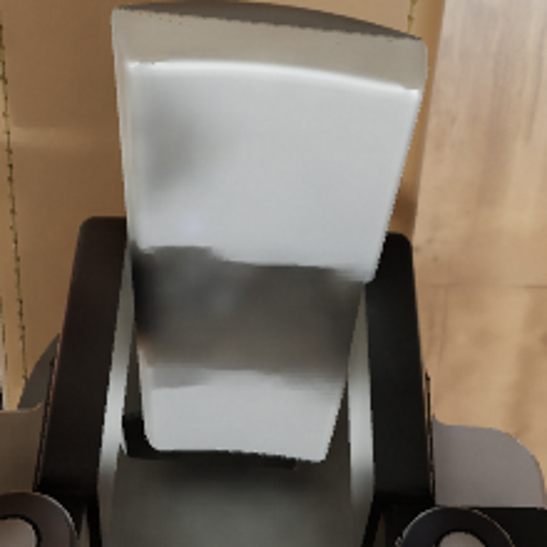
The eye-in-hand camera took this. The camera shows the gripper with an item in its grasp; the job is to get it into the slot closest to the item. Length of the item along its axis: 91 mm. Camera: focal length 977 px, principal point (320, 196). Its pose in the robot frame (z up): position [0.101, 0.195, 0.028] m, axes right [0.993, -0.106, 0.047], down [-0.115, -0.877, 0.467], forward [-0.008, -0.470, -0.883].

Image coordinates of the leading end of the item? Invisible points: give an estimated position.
(237, 435)
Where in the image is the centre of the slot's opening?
(212, 432)
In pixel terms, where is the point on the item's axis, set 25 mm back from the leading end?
(243, 363)
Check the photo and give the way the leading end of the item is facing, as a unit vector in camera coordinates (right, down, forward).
[-0.10, 0.62, 0.78]
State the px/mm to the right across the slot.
5.6
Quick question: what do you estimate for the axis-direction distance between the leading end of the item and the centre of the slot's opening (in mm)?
9.1 mm
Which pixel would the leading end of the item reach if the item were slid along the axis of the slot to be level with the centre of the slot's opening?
(236, 454)
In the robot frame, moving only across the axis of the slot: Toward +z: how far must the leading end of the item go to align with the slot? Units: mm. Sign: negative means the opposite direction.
-3.4
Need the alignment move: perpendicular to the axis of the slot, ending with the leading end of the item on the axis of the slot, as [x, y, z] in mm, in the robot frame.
[-3.9, 2.6, -3.4]
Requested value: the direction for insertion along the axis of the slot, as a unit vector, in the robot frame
[-0.17, -0.87, -0.47]
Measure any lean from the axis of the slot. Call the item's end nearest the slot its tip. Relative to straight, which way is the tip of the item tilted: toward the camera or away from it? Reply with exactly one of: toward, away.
toward
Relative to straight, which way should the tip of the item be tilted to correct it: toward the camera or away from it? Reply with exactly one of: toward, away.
away
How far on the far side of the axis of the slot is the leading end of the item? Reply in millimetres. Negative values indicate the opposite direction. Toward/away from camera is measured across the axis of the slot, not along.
-3.9
